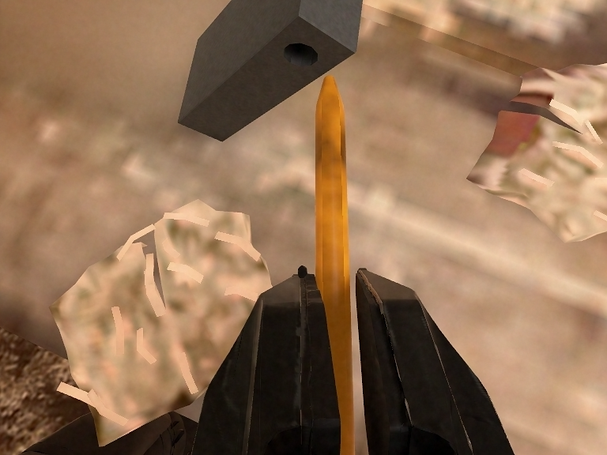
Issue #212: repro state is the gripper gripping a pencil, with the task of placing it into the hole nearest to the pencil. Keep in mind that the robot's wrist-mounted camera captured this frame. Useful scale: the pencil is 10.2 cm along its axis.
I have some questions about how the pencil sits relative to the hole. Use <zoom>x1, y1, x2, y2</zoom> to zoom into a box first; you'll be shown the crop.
<zoom>260, 10, 440, 190</zoom>
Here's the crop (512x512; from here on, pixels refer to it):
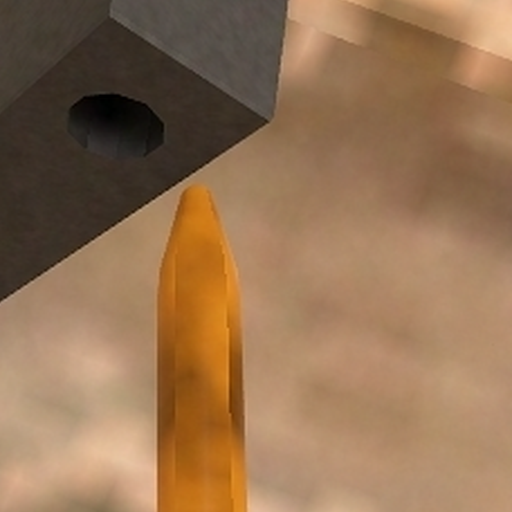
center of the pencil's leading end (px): (196, 189)
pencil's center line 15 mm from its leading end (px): (198, 325)
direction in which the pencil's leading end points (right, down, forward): [0.01, -0.94, 0.34]
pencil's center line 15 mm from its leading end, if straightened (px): (176, 328)
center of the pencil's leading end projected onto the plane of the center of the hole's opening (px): (205, 124)

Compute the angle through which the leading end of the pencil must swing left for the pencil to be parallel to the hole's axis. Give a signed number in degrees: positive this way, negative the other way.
-7.4

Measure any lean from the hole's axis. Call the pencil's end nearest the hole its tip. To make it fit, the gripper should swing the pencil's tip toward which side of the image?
Right

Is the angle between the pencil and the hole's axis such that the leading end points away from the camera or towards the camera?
away

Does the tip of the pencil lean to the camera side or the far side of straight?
It leans to the far side, by 3.5°.

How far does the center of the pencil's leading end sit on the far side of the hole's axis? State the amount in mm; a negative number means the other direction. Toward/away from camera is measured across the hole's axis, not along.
-3
